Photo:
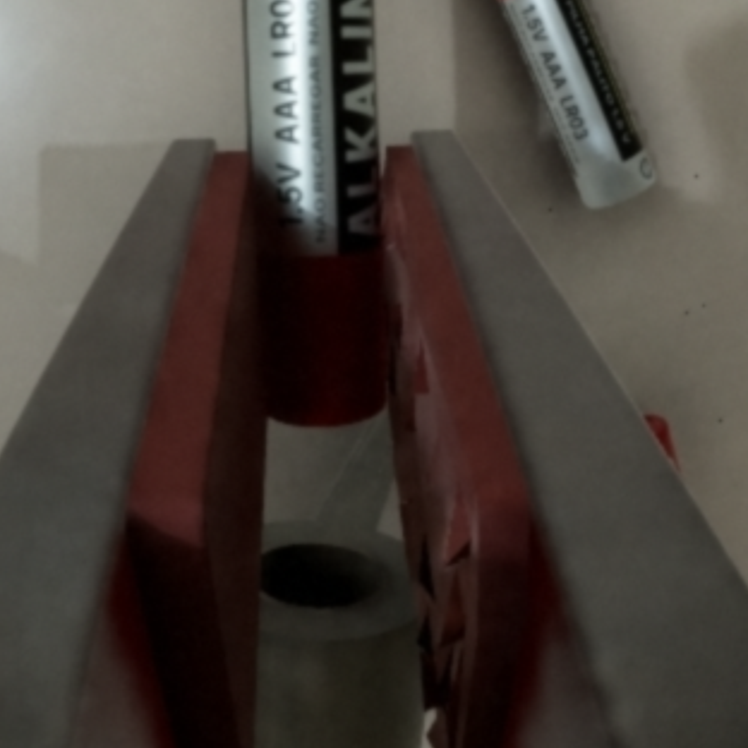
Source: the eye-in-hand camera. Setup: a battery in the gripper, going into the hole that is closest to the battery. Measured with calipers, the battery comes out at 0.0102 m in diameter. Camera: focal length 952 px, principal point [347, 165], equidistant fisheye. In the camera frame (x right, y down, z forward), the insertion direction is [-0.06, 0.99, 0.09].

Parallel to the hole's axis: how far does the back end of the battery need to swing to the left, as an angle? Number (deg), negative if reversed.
-6
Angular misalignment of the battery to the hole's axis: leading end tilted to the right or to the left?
right
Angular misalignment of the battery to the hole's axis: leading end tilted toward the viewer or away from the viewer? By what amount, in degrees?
away, 1°
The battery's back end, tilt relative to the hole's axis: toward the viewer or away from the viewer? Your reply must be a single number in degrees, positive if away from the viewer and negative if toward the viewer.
-1
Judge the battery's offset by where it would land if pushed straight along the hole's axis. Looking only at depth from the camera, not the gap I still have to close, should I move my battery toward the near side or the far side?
Toward the near side.
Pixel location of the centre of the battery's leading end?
[324, 419]
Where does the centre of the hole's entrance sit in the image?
[316, 573]
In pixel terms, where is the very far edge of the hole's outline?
[318, 543]
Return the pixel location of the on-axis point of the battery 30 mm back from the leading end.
[309, 43]
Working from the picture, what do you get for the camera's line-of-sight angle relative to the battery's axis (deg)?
69°
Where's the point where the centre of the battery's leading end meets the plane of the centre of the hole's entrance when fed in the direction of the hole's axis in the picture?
[316, 557]
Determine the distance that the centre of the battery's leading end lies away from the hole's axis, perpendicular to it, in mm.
2.8 mm
